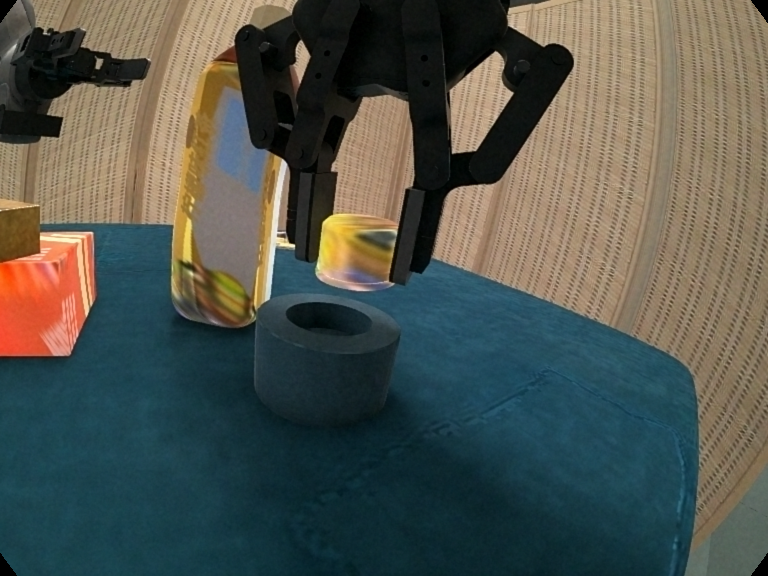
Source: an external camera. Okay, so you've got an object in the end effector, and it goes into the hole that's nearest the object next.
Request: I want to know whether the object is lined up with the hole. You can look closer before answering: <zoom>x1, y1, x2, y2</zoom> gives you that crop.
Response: <zoom>240, 160, 440, 360</zoom>
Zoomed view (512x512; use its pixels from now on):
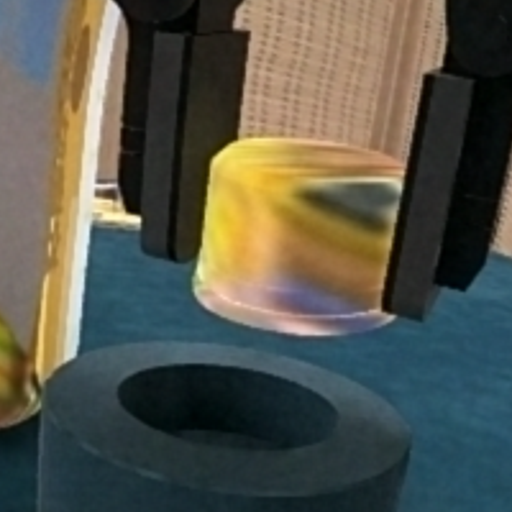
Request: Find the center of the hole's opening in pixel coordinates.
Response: (229,402)
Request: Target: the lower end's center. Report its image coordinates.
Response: (297,293)
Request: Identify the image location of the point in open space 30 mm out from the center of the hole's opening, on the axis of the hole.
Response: (254,235)
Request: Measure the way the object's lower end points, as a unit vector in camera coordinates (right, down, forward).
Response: [-0.15, 0.90, 0.40]
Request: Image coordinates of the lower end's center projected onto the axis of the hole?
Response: (246,285)
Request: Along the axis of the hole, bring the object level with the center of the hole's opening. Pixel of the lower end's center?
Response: (277,410)
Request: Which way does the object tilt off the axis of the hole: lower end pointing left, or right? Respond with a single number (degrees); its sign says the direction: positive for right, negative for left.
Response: 3
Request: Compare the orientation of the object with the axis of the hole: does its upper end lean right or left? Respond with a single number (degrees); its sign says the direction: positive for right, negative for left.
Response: -3
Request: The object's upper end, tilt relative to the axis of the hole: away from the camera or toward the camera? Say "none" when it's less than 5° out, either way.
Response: toward
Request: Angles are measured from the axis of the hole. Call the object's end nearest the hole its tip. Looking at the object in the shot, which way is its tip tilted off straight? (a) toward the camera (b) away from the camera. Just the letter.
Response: b
